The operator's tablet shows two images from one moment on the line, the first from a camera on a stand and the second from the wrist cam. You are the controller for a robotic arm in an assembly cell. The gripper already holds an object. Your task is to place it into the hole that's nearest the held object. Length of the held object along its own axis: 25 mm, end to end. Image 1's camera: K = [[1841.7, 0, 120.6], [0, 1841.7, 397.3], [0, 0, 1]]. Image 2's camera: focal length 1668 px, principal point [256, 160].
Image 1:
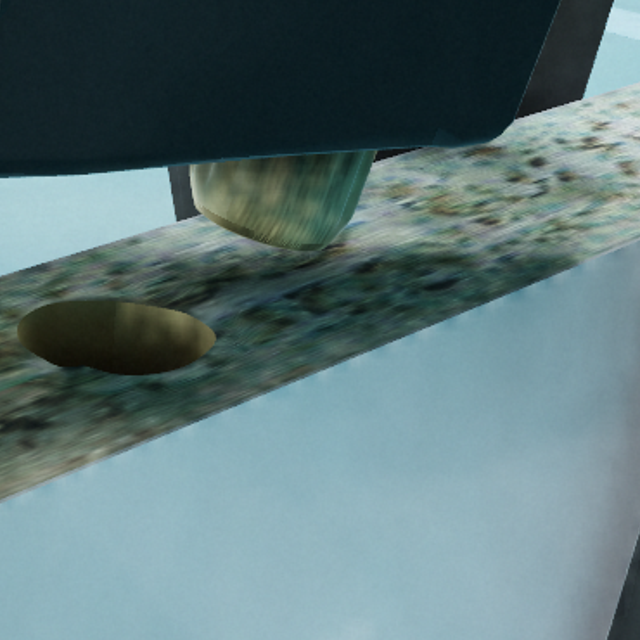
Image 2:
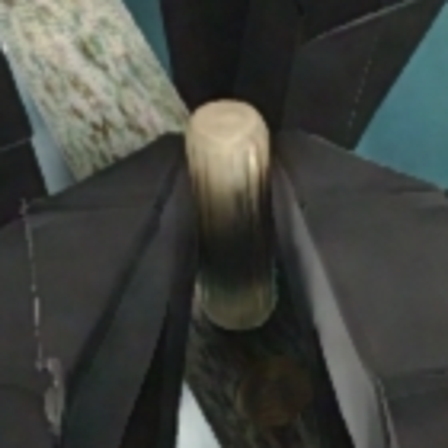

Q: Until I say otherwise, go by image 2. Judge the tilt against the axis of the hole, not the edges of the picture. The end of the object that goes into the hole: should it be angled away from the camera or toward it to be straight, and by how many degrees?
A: Away from the camera, 14°
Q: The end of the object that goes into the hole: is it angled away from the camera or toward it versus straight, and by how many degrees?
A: Toward the camera, 14°
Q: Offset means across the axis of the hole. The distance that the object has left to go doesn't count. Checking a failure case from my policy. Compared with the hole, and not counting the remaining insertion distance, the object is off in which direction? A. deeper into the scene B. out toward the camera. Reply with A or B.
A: A
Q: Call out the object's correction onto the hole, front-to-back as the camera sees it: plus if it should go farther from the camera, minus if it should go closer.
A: -7.9 mm
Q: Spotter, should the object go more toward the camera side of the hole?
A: Yes
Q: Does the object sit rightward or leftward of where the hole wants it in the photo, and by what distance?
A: Leftward, 3.2 mm
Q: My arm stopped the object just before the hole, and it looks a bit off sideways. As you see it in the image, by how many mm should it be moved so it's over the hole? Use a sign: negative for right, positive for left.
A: -3.2 mm
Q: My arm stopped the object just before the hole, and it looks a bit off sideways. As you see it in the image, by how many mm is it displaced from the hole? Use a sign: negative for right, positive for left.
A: +3.2 mm
